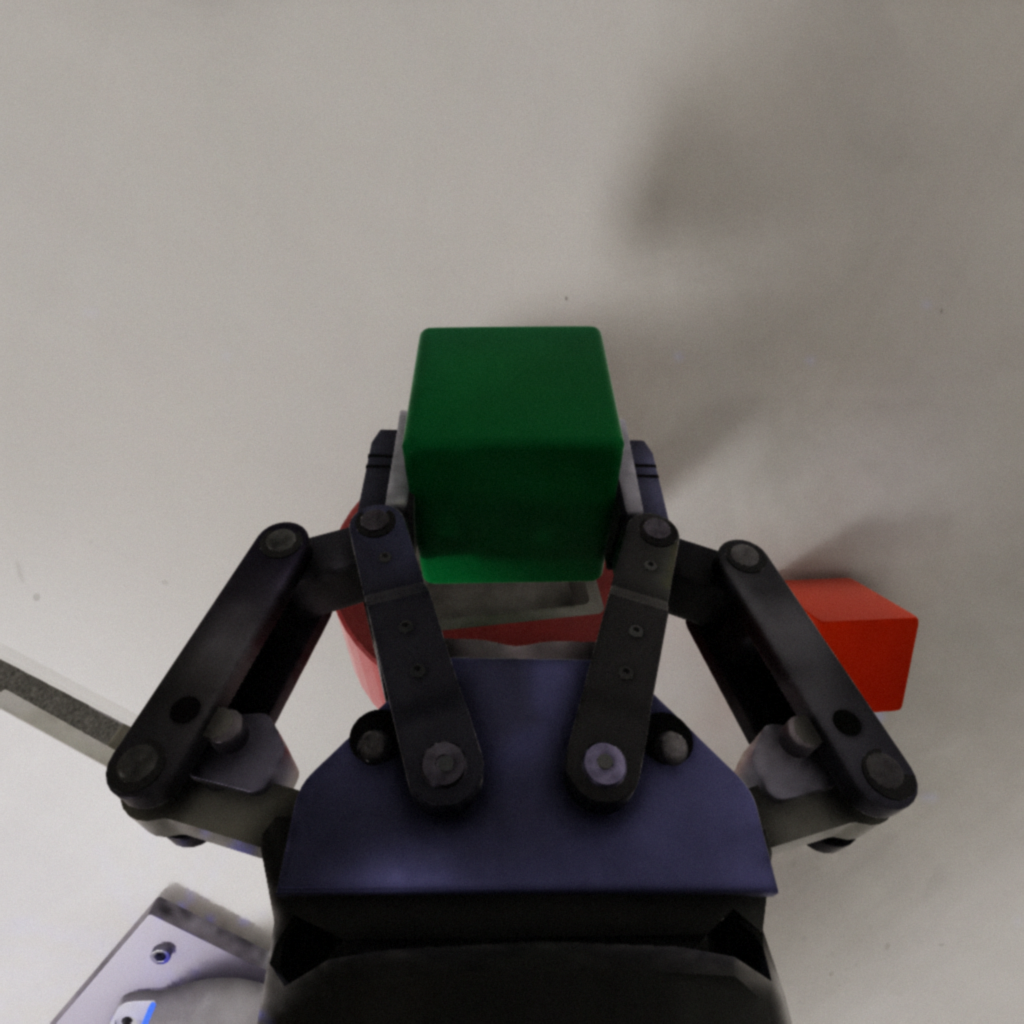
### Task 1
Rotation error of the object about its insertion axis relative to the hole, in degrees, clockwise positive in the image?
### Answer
+7

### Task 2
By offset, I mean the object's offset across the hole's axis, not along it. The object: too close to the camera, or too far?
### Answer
Too close

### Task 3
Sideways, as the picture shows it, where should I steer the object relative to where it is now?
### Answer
Further left
